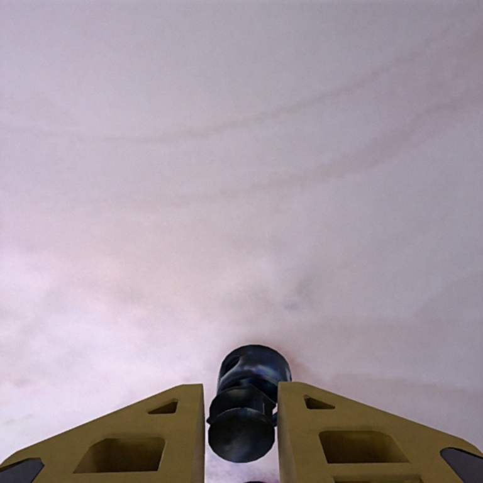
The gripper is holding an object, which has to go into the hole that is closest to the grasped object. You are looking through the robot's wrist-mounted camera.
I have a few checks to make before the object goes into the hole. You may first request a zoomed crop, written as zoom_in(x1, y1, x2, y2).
zoom_in(160, 303, 340, 483)
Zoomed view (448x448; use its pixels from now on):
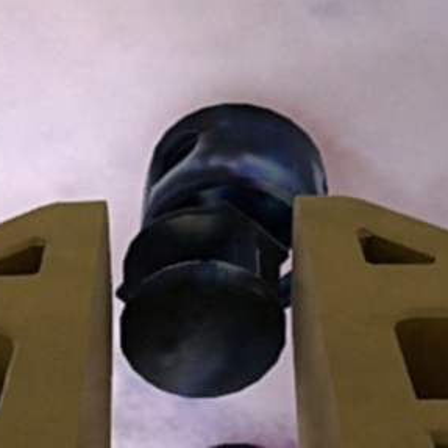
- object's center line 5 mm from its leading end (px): (202, 313)
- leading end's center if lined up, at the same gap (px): (232, 268)
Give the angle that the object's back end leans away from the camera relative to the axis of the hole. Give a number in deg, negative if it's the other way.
-1
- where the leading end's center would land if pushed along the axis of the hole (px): (202, 250)
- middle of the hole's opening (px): (233, 251)
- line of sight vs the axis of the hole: 43°
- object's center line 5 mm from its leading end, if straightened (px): (197, 314)
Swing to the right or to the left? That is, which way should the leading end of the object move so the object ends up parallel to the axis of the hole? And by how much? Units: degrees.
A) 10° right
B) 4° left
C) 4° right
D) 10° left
C
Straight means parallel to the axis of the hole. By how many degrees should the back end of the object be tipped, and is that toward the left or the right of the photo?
4°, toward the left.
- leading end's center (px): (201, 268)
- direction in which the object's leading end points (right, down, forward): [-0.02, -0.39, 0.92]
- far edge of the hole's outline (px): (229, 310)
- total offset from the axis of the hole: 2.6 mm
